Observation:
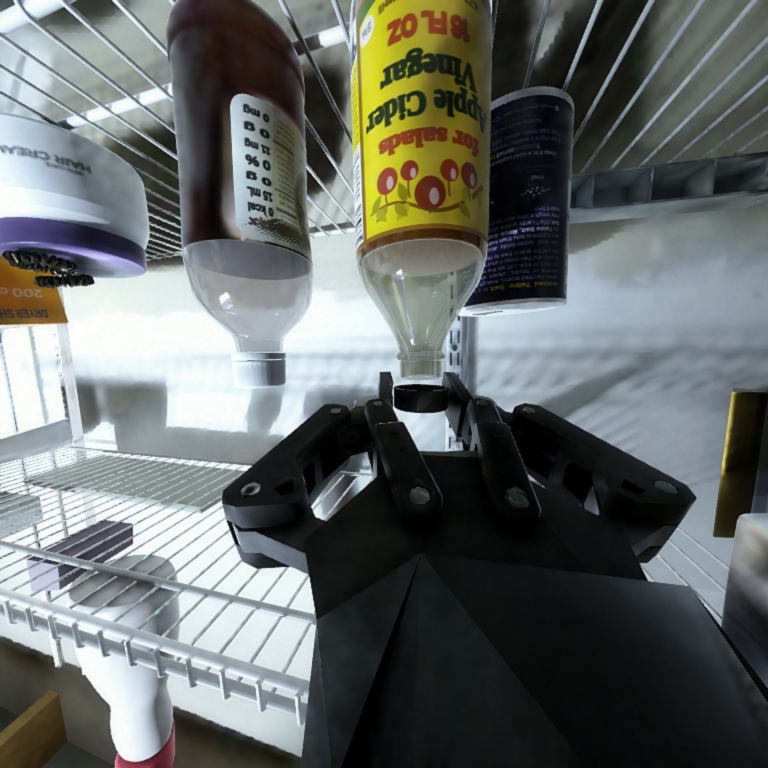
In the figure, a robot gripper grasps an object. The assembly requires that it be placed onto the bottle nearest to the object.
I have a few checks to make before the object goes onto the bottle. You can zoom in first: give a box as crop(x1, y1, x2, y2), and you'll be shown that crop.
crop(380, 350, 480, 450)
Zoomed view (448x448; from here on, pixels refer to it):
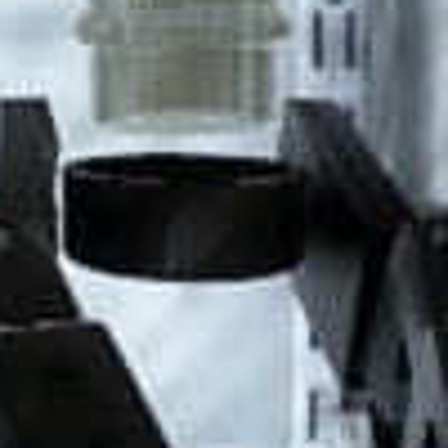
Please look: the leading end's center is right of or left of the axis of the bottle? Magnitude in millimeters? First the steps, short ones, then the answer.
Leading end at (183, 166), bottle at (181, 126)
Gap along the axis ≈ 4.1 mm
Pushed straight on, it lands at (183, 133)
Its miss has a component of 1.9 px right
Scale that way ≈ 7.99 px/mm
Offset = 1.9 / 7.99 = 0.2 mm
=> 0.2 mm right
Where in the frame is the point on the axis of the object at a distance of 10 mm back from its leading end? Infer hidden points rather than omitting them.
(181, 246)
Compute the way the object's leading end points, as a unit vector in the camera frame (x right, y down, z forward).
[0.00, -0.99, -0.12]
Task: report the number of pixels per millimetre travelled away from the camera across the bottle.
0.8
